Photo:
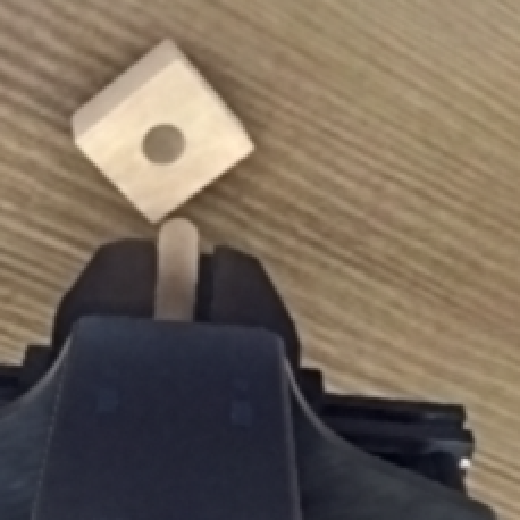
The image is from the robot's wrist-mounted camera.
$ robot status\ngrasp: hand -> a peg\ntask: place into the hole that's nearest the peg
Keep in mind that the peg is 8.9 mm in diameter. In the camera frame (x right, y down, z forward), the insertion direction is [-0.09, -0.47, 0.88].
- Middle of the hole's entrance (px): (164, 145)
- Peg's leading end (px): (178, 233)
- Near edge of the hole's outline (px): (157, 126)
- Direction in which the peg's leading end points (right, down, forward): [0.09, -0.52, 0.85]
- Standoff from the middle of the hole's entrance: 4 mm
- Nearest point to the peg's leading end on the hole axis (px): (166, 152)
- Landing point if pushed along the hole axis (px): (176, 225)
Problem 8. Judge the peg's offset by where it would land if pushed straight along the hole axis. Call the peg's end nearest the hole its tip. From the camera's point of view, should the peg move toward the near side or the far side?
Toward the near side.
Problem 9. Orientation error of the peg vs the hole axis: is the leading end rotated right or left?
Right
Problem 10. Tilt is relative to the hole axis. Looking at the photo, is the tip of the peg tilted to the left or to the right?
To the right.
